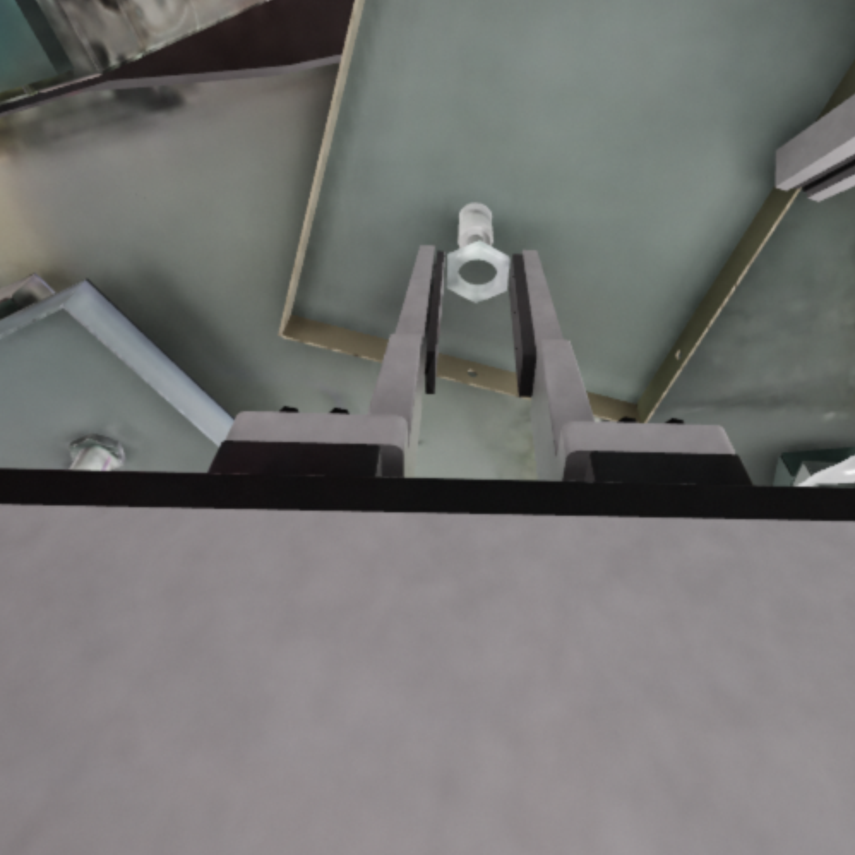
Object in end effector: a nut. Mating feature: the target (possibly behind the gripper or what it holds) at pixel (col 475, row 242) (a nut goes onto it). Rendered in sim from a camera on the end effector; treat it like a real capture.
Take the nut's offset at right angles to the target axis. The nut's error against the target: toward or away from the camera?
Toward

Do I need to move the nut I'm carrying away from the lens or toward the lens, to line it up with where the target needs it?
I need to move it away from the lens.
